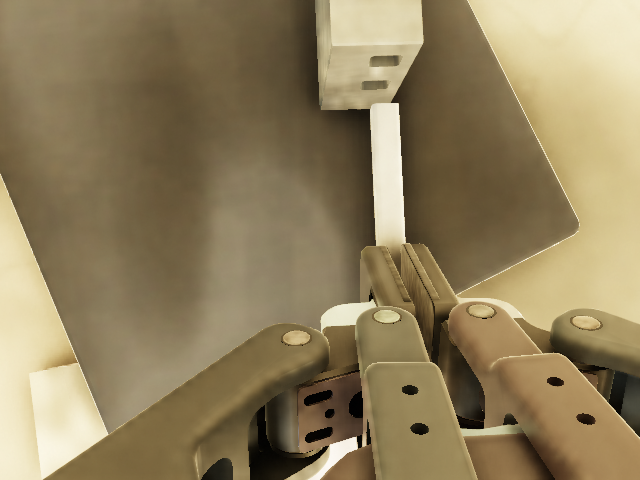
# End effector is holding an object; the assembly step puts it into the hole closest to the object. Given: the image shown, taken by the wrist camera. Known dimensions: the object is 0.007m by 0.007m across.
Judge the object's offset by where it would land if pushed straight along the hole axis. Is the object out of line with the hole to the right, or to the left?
right

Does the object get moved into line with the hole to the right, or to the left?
left
